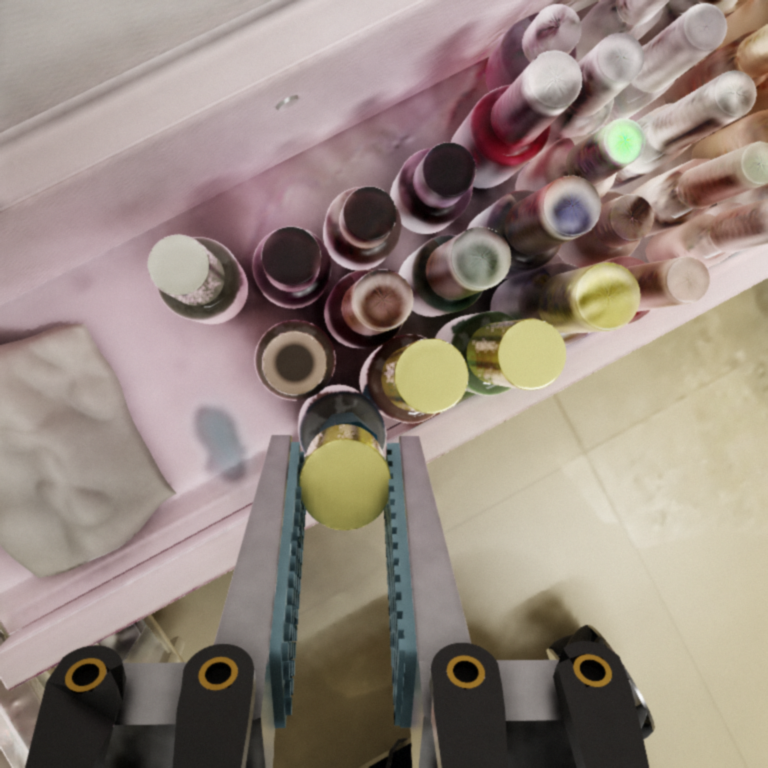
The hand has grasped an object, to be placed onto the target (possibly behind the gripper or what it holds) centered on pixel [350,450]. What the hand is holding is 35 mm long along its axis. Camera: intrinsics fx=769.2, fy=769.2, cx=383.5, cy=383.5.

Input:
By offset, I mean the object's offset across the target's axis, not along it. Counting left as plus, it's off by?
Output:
2.3 mm
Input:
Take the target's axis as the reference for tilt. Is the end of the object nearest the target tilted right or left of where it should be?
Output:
right
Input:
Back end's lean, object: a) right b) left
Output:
b
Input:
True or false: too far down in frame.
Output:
True
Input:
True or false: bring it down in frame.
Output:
False
